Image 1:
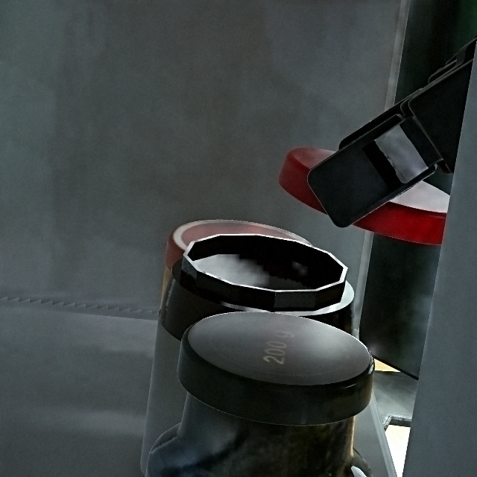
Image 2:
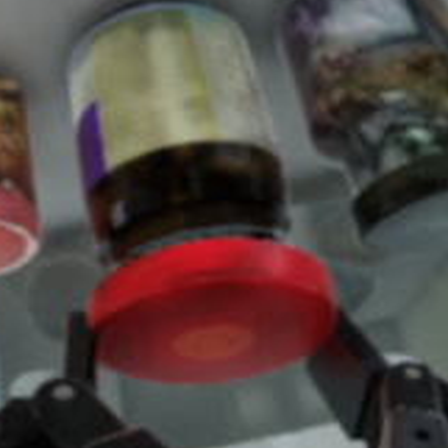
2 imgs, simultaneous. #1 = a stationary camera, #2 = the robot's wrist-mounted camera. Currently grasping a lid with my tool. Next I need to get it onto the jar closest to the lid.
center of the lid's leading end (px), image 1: [366, 209]
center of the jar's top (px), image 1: [265, 261]
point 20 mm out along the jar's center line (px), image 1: [273, 206]
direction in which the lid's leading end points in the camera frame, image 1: [-0.30, 0.92, 0.24]
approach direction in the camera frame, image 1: [-0.12, 0.94, 0.32]
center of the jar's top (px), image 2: [199, 263]
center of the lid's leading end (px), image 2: [209, 304]
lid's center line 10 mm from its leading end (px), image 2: [213, 339]
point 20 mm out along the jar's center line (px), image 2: [210, 323]
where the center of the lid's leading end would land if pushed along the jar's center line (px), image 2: [194, 224]
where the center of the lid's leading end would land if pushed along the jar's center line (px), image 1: [356, 271]
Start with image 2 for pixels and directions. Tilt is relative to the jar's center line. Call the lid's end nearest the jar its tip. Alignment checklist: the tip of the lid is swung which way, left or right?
right
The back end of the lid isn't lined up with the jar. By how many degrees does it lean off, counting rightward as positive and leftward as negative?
-4°
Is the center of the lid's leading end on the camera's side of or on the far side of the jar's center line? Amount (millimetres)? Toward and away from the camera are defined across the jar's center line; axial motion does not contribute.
camera's side, 31.7 mm
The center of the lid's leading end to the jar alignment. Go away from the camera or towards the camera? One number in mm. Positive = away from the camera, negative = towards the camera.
31.7
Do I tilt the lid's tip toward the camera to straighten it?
Yes.
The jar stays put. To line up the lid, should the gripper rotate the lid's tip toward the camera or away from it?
Rotate the tip 11° toward the camera.
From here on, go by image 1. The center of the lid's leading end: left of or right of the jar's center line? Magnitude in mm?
right, 31.6 mm
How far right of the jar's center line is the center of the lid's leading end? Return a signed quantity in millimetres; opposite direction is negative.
31.6
